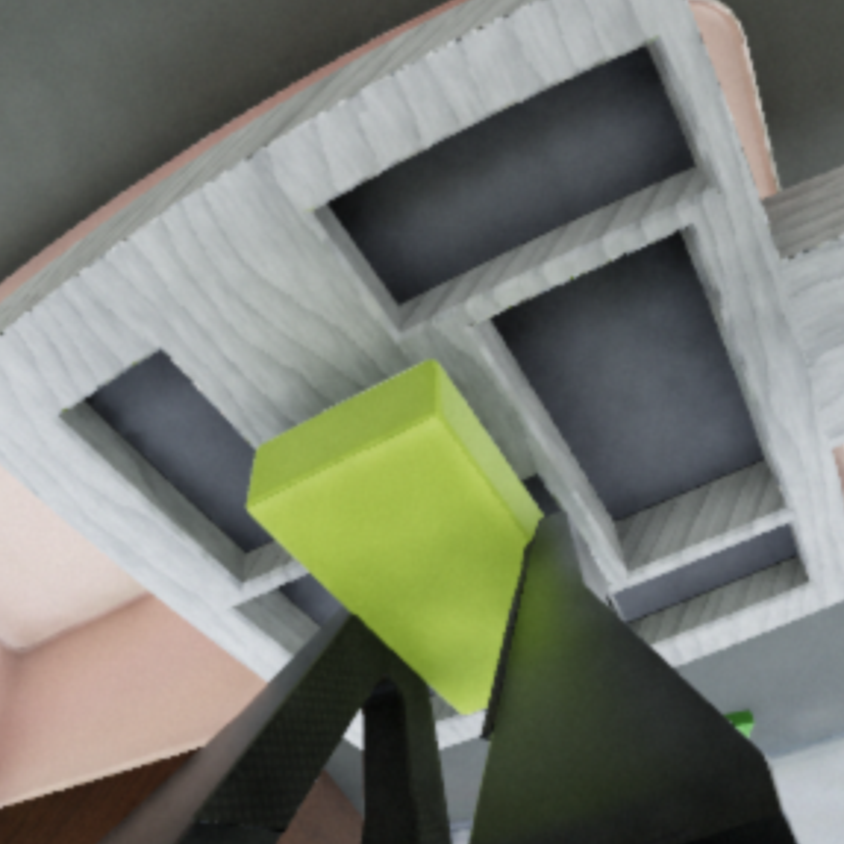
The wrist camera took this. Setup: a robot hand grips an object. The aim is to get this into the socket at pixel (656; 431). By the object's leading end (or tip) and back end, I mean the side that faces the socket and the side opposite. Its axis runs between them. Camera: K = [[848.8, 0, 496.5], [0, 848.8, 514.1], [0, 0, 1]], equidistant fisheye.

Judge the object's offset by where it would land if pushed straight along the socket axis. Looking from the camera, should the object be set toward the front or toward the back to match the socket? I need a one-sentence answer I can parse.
It should be set toward the front.
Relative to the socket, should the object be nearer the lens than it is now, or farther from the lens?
Nearer
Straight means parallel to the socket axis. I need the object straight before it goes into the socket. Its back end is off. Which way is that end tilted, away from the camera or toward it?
Toward the camera.
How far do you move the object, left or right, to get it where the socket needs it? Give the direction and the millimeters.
34.3 mm right
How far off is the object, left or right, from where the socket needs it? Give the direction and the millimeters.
34.3 mm left
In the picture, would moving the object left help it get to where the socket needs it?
No
